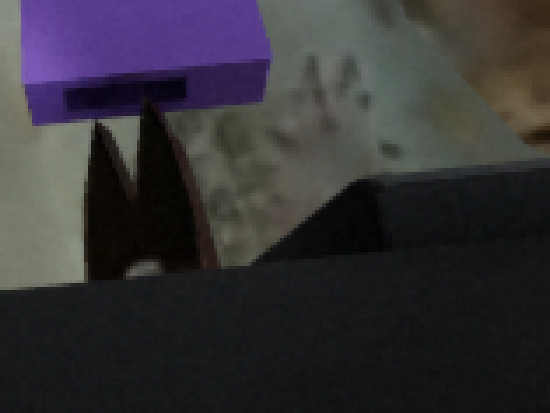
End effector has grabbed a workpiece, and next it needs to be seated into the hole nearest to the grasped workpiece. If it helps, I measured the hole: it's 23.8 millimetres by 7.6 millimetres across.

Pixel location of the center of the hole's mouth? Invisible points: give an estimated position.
(125, 94)
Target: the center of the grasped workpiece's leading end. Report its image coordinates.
(127, 111)
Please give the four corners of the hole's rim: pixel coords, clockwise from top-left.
(62, 89), (187, 76), (186, 99), (65, 111)
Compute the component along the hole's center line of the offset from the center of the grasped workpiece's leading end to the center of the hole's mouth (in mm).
3.7
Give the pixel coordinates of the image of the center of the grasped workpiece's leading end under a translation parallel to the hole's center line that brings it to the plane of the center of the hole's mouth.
(124, 95)
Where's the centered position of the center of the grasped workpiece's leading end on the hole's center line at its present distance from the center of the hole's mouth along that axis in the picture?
(127, 110)
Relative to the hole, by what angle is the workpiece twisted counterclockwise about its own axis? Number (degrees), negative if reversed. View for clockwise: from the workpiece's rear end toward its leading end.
30
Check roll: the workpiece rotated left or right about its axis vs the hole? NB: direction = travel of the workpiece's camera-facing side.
Left
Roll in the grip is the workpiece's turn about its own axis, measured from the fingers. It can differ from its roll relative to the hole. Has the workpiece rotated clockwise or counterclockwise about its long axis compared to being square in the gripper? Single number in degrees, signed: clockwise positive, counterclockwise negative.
-27
